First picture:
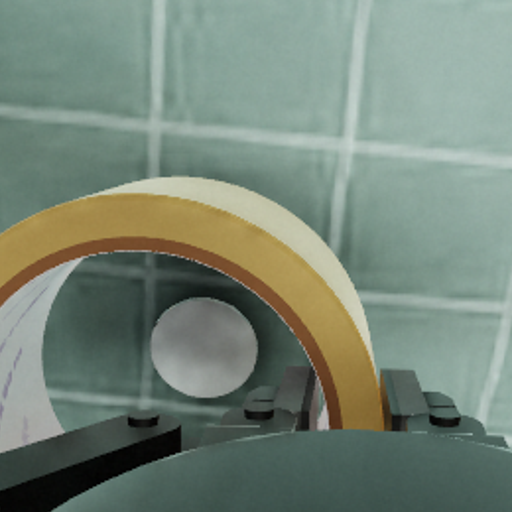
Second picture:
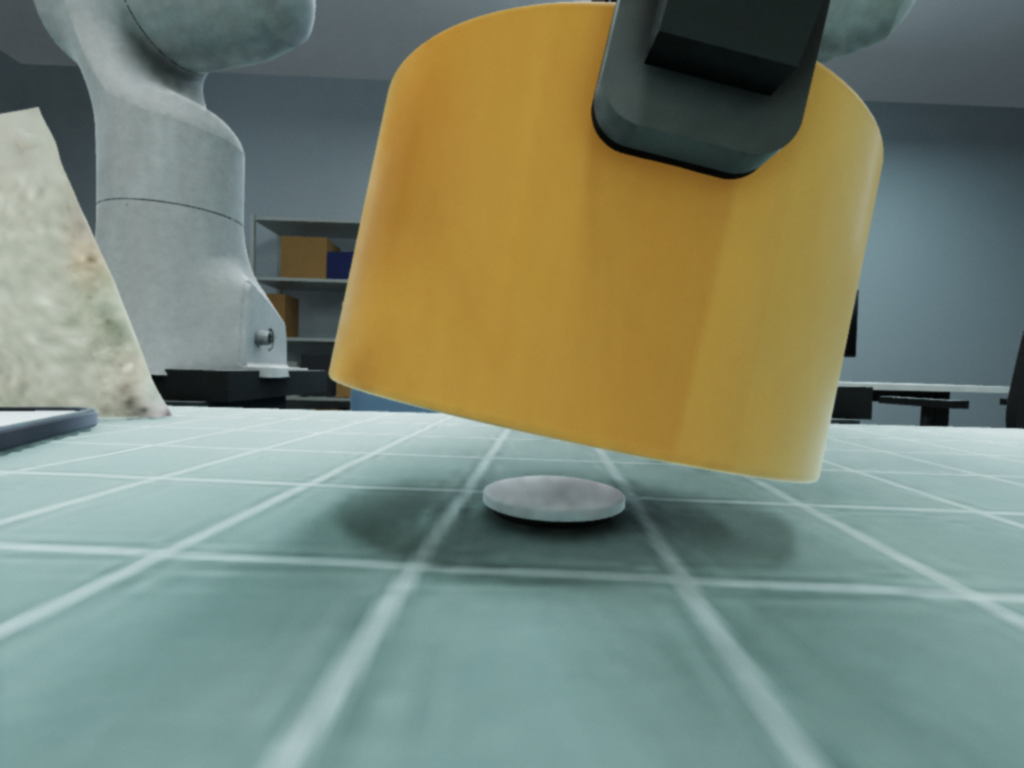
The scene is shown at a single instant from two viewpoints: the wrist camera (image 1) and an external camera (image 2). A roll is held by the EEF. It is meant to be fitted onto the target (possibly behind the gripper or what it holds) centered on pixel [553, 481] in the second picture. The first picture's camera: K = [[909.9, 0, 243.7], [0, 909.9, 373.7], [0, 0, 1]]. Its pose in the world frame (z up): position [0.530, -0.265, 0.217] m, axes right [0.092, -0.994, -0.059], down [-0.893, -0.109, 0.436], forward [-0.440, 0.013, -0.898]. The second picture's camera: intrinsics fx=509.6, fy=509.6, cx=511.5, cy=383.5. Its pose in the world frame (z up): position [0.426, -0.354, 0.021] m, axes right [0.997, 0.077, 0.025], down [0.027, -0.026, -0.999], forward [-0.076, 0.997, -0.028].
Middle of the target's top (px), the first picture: (202, 353)
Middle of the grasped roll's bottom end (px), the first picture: (183, 366)
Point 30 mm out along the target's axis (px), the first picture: (189, 406)
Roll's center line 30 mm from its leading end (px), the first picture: (162, 401)
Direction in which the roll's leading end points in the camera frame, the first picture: [0.09, -0.27, 0.96]
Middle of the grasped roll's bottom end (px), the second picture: (560, 423)
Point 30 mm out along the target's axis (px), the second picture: (557, 334)
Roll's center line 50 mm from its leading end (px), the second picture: (608, 192)
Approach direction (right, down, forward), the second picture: [-0.03, 1.00, 0.03]
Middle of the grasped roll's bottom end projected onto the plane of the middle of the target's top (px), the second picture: (559, 478)
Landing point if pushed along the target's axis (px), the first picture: (189, 348)

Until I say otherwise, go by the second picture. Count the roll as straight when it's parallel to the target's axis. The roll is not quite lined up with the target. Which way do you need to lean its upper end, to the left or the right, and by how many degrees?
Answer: To the left, 10°

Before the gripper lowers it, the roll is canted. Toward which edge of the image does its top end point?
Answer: Right

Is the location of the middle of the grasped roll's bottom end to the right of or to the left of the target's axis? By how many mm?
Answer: Right, 1 mm

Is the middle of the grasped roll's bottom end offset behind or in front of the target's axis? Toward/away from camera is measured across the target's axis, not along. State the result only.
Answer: Behind

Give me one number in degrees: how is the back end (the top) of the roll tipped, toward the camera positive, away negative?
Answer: -3°

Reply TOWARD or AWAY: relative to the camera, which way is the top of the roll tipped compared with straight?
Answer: AWAY

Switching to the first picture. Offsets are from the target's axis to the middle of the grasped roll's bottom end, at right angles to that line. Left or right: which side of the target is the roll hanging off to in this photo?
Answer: left

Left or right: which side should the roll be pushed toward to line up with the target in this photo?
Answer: right
